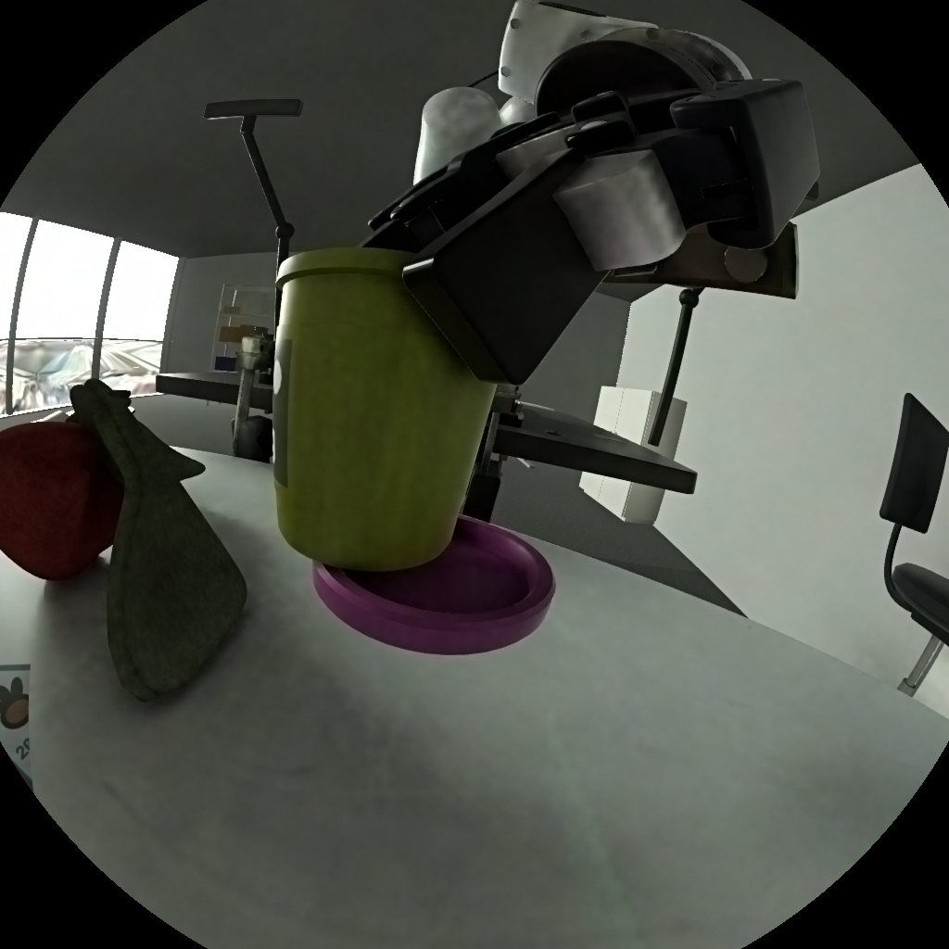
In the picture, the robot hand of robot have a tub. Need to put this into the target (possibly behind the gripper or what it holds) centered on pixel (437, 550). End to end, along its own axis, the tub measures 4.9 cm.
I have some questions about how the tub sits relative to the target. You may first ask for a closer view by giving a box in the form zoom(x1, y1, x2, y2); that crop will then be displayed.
zoom(110, 230, 600, 720)
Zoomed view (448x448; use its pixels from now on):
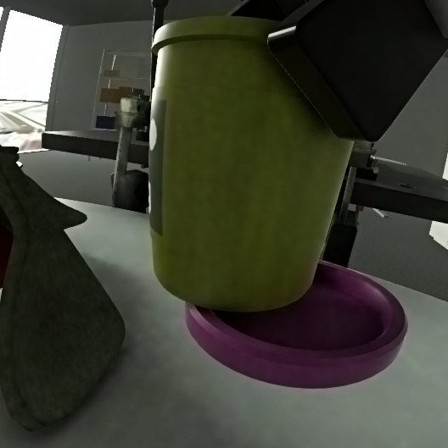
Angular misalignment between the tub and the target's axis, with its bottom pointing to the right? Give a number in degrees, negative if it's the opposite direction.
1
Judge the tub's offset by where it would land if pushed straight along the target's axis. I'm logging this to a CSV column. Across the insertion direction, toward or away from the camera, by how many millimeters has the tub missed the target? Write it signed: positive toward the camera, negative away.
-4.5
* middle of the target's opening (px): (299, 293)
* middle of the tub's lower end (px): (233, 273)
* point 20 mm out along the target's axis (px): (314, 206)
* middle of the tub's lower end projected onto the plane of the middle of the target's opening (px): (233, 275)
